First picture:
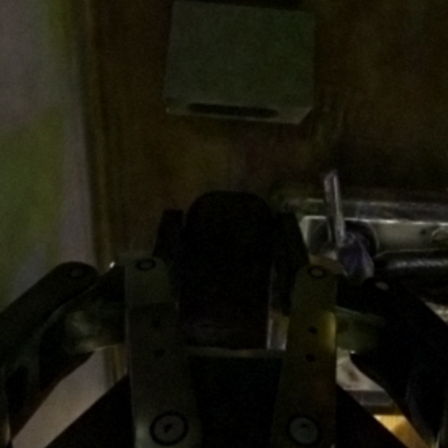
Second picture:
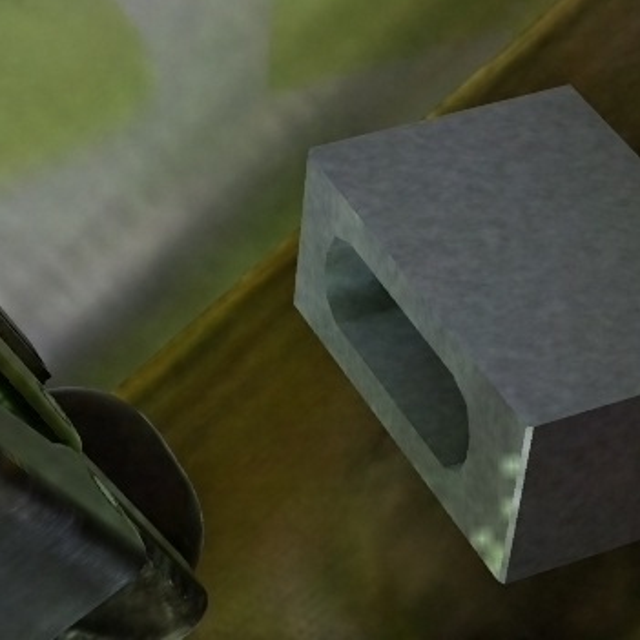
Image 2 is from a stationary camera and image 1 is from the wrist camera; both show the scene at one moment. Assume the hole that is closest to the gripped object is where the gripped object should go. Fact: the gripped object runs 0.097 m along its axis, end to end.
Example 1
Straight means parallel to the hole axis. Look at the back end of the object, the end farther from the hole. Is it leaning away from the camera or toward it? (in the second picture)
Away
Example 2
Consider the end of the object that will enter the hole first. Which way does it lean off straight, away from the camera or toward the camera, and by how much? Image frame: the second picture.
Toward the camera, 8°
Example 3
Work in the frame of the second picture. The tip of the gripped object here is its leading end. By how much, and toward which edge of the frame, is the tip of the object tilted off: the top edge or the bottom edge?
8° toward the top edge
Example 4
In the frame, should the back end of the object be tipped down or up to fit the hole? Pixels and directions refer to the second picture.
up
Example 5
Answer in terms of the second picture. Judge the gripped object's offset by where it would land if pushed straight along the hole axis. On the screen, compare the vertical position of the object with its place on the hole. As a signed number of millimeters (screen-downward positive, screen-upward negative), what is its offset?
+6.1 mm
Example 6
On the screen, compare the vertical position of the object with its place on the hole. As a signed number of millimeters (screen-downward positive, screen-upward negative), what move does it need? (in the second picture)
-6.1 mm
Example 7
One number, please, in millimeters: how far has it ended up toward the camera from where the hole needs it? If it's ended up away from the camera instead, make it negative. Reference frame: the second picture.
-3.1 mm
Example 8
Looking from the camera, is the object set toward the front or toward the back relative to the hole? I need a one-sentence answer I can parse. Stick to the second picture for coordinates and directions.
It is set toward the back.
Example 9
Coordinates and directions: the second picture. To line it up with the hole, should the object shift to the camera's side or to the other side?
the camera's side
